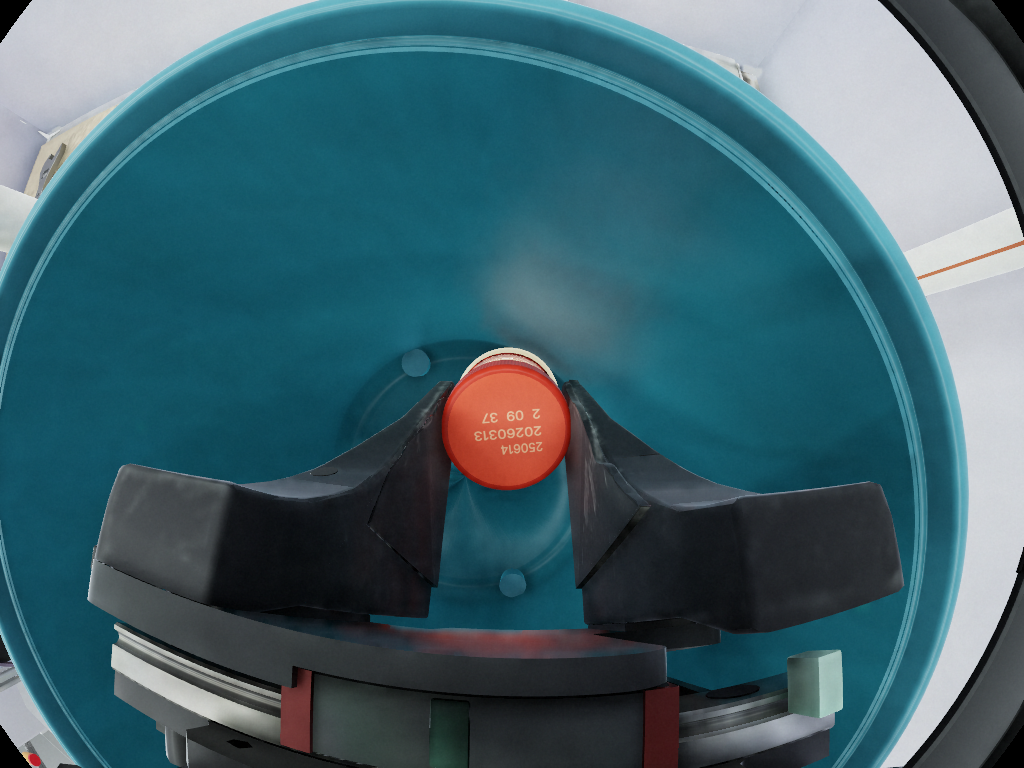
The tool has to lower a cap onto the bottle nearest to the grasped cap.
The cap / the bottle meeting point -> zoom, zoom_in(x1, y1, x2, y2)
zoom_in(420, 280, 620, 480)
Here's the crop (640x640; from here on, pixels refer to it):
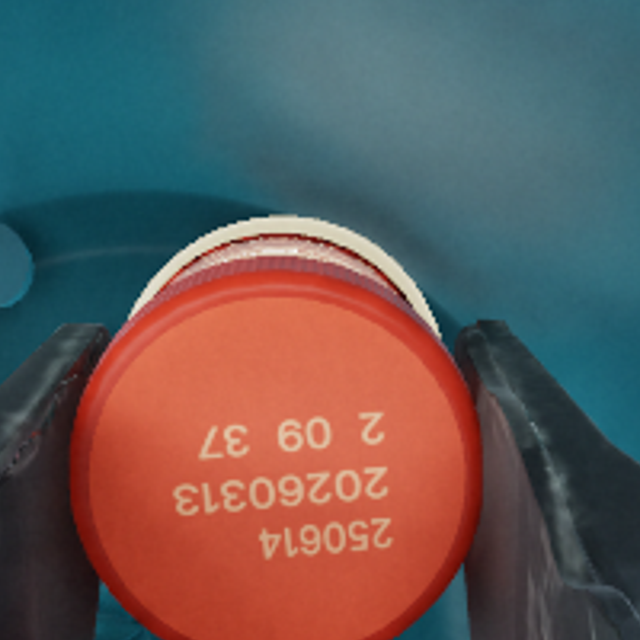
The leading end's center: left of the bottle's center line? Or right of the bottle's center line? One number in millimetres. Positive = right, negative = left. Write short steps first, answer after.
Leading end at (276, 452), bottle at (278, 391)
Gap along the axis ≈ 26.0 mm
Pushed straight on, it lands at (278, 441)
Its miss has a component of 0.5 px left
Scale that way ≈ 8.36 px/mm
Offset = 0.5 / 8.36 = 0.1 mm
Answer: -0.1
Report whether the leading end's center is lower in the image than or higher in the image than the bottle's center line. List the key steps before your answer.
Leading end at (276, 452), bottle at (278, 391)
Gap along the axis ≈ 26.0 mm
Pushed straight on, it lands at (278, 441)
Its miss has a component of 50.5 px down in the image
Scale that way ≈ 8.36 px/mm
Offset = 50.5 / 8.36 = 6.0 mm
Answer: Lower
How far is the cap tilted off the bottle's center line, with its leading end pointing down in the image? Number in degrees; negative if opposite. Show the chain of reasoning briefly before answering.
Leading end at (276, 452)
10 mm back along its center line: (277, 479)
If it were straight, that would be at (276, 457)
The difference has a component of 22.0 px down in the image
At about 10.7 px/mm, that's 22.0 / 10.7 = 2.1 mm
Its back end leans asin(2.1 / 10) = 12° that way, so its leading end points up in the image
Answer: -12
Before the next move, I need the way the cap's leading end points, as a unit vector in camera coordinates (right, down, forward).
[-0.02, -0.17, 0.99]
